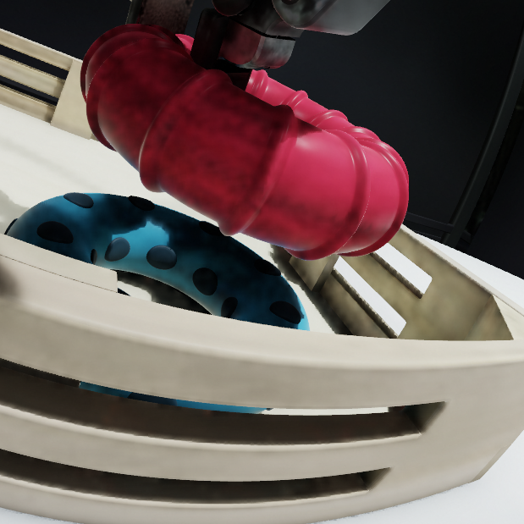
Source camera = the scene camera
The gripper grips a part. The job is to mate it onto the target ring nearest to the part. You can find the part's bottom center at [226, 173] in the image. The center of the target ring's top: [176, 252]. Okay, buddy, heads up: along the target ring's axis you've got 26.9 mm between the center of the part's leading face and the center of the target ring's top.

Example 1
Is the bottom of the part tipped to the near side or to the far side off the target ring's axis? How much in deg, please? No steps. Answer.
5 deg to the far side
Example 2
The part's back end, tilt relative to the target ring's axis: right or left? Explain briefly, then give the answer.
Bottom at [226, 173]
20 mm back along its center line: [258, 111]
If it were straight, that would be at [253, 108]
The difference has a component of 5.5 px right
At about 3.61 px/mm, that's 5.5 / 3.61 = 1.5 mm
Its back end leans asin(1.5 / 20) = 4° that way, so its bottom points left
=> Right
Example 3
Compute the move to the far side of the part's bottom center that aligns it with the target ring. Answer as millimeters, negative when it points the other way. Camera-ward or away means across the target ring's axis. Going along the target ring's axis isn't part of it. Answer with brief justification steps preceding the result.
Bottom at [226, 173], target ring at [176, 252]
Gap along the axis ≈ 26.9 mm
Pushed straight on, it lands at [190, 253]
Its miss has a component of 4.9 px to the far side
Scale that way ≈ 1.35 px/mm
Offset = 4.9 / 1.35 = 3.6 mm
=> -3.6
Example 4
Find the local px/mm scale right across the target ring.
3.4
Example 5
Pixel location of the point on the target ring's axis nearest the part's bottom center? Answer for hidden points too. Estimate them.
[212, 170]
